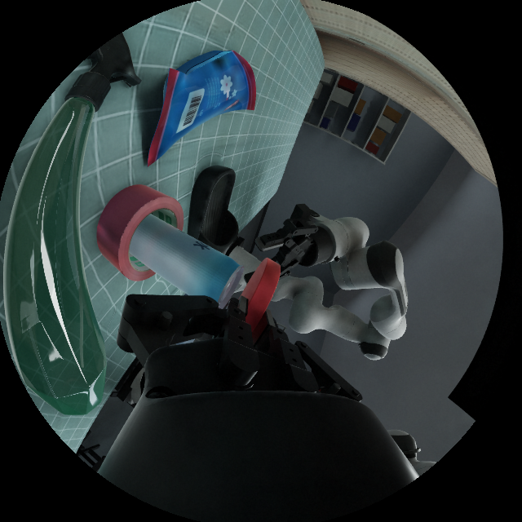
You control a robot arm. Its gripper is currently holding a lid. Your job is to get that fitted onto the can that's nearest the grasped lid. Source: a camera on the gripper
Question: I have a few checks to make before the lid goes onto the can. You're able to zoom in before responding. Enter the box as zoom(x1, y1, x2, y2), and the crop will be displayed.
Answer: zoom(150, 220, 290, 360)
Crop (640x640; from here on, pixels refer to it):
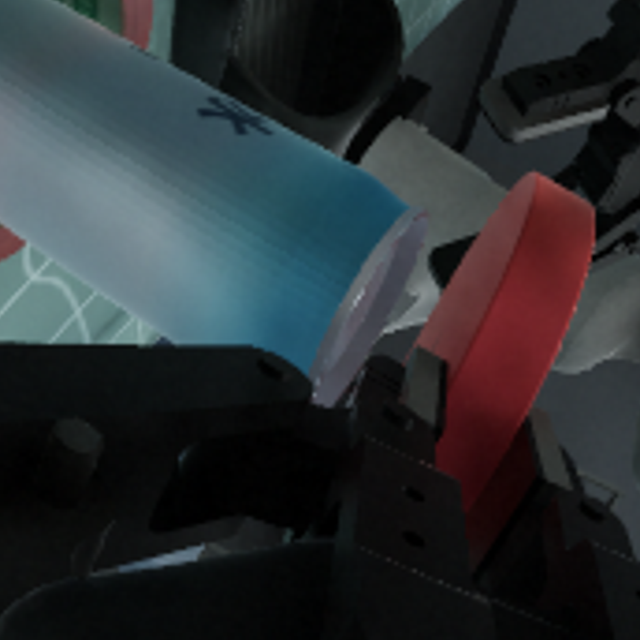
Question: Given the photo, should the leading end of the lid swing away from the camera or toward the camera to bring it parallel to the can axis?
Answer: Away
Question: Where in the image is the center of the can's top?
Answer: [371, 317]
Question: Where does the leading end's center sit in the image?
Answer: [429, 355]
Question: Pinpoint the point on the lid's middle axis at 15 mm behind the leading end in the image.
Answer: [486, 385]
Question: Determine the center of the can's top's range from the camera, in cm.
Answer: 17.4 cm
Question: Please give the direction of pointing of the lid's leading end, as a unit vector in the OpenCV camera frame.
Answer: [-0.87, -0.49, -0.10]
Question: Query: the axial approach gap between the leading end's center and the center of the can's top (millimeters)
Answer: 12.5 mm
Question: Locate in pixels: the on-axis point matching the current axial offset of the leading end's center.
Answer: [425, 347]
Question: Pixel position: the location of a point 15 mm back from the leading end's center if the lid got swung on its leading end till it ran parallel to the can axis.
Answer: [486, 386]
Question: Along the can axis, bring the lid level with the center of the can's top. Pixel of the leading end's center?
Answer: [382, 328]
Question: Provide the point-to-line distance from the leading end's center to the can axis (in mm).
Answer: 22.6 mm
